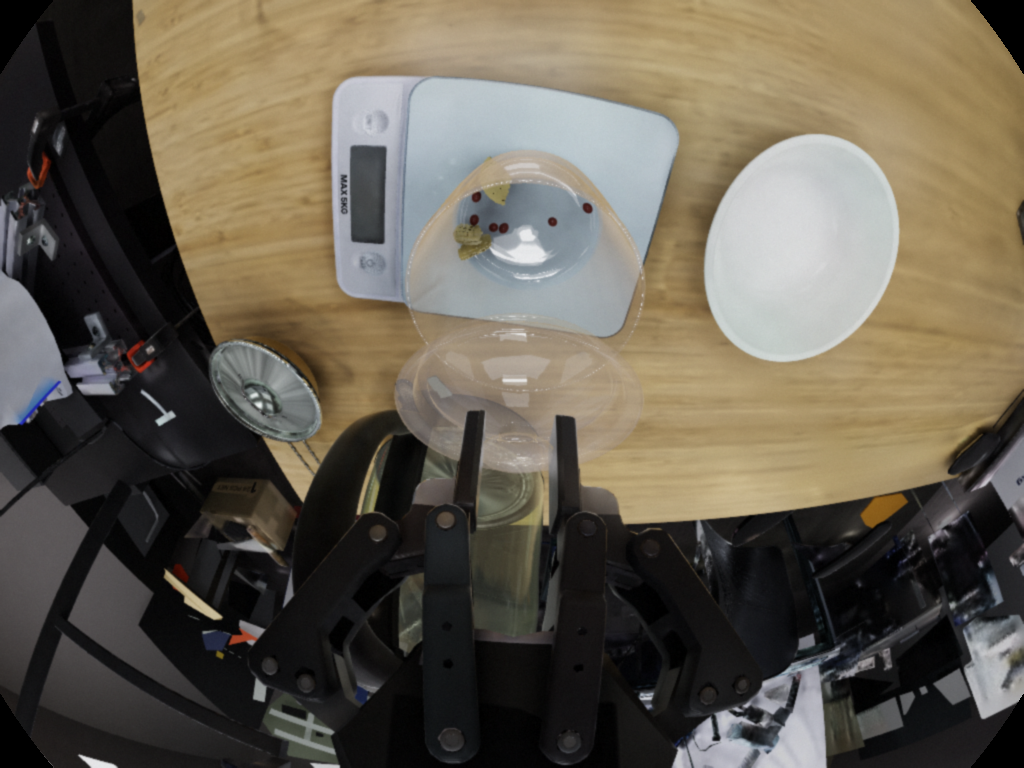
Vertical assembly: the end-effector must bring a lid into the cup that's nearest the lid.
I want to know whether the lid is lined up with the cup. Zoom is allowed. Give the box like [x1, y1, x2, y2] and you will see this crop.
[220, 0, 760, 540]
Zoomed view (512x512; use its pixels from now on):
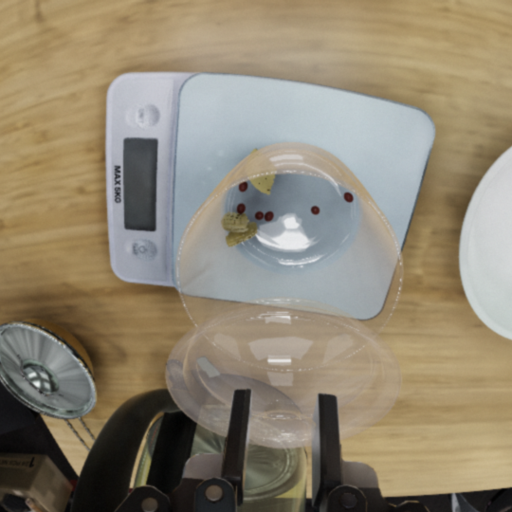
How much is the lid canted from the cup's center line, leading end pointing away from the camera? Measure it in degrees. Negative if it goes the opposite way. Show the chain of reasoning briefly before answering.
If it were straight, the lid would be seen about 40° from end-on
It's seen about 53° from end-on
Its back end leans 53 - 40 = 13° further from the camera, so its leading end points nearer to the camera
Answer: -13
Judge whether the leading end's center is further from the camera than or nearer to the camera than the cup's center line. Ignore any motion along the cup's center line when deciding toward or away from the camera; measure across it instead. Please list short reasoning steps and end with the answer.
Leading end at (283, 368), cup at (289, 283)
Gap along the axis ≈ 9.5 mm
Pushed straight in, it lands at (284, 353)
Its miss has a component of 70.1 px further from the camera
Scale that way ≈ 2.07 px/mm
Offset = 70.1 / 2.07 = 33.9 mm
Answer: Further
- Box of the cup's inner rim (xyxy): [180, 174, 398, 369]
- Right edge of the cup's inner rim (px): (398, 290)
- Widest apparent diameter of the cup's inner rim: 221 px
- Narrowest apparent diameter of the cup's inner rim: 194 px
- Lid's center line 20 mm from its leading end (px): (282, 409)
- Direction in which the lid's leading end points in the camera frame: [0.04, -0.79, 0.61]
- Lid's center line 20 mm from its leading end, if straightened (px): (282, 402)
